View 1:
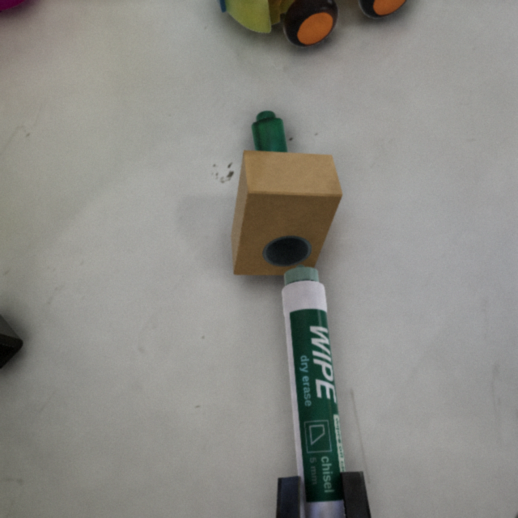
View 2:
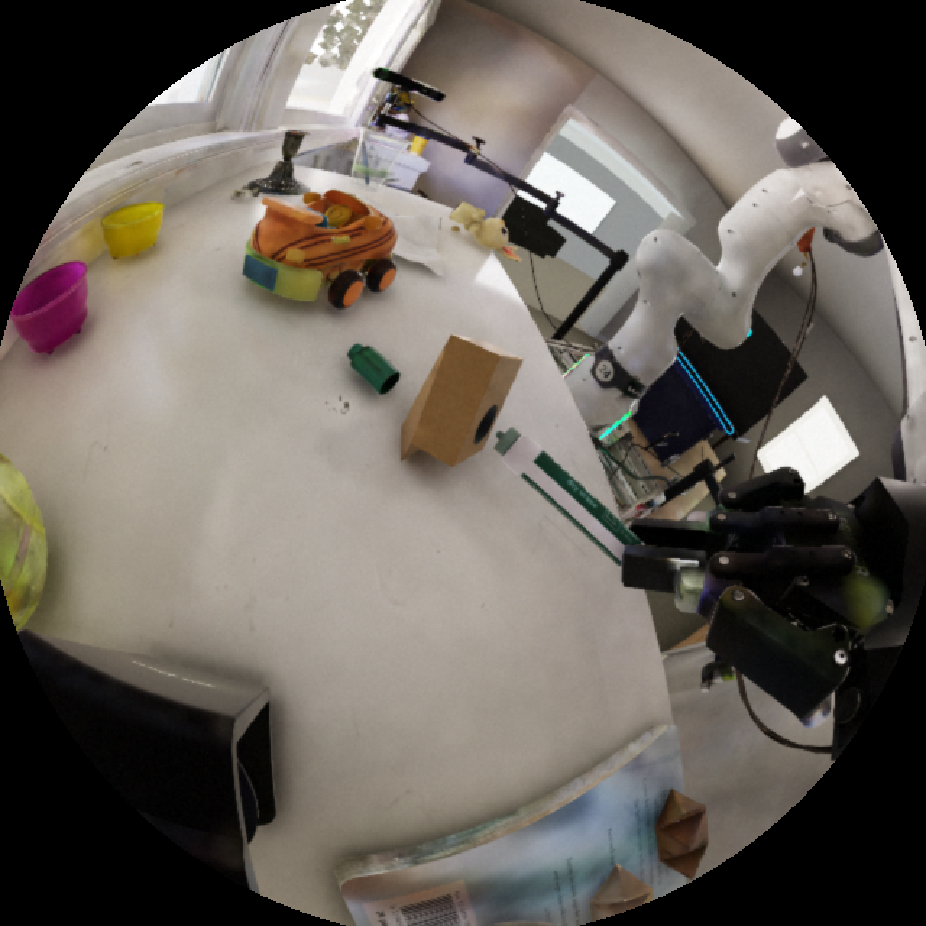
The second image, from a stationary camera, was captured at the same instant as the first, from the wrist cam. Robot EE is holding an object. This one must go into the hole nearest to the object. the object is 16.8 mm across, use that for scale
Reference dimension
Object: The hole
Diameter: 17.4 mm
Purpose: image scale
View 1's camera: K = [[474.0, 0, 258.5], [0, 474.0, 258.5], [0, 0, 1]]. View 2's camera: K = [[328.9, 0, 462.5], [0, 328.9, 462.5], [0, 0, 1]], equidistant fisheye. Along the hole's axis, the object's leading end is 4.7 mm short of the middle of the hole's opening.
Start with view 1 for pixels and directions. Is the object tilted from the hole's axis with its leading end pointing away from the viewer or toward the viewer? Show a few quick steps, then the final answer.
If it were straight, the object would be seen about 54° from end-on
It's seen about 66° from end-on
Its tail end leans 66 - 54 = 12° away from the viewer, so its leading end points toward the viewer
=> Toward
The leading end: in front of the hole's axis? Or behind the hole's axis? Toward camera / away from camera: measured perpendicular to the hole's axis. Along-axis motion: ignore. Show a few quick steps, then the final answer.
View 1: leading end at (299, 264), hole at (287, 251)
View 2: leading end at (496, 432), hole at (485, 424)
Let g be the gap along the axis, d the offset away from view 1's camera, and s the offset to the right in view 1
s ≈ 4.2 mm
In view 1 it looks 6.0 mm out along the axis: 0.79 g + 0.61 d - 0.01 s = 6.0
In view 2 it looks 0.6 mm across the axis (down is positive): 0.82 d - 0.58 s = 0.6
Solving: g = 4.8 mm, d = 3.7 mm
=> Behind
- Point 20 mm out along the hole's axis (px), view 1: (293, 293)
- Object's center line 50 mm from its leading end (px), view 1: (313, 391)
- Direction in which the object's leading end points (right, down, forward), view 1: [-0.06, -0.91, 0.42]
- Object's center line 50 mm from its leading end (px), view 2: (578, 504)
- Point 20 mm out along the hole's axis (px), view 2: (525, 446)
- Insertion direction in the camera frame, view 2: [-0.83, -0.49, 0.26]
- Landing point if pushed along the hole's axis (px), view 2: (488, 427)
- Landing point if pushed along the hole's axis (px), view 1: (298, 255)
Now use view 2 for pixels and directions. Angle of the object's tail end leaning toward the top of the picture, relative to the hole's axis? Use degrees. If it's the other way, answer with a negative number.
-12
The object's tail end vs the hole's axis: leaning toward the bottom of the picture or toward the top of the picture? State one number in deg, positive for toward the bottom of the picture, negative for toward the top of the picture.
+12
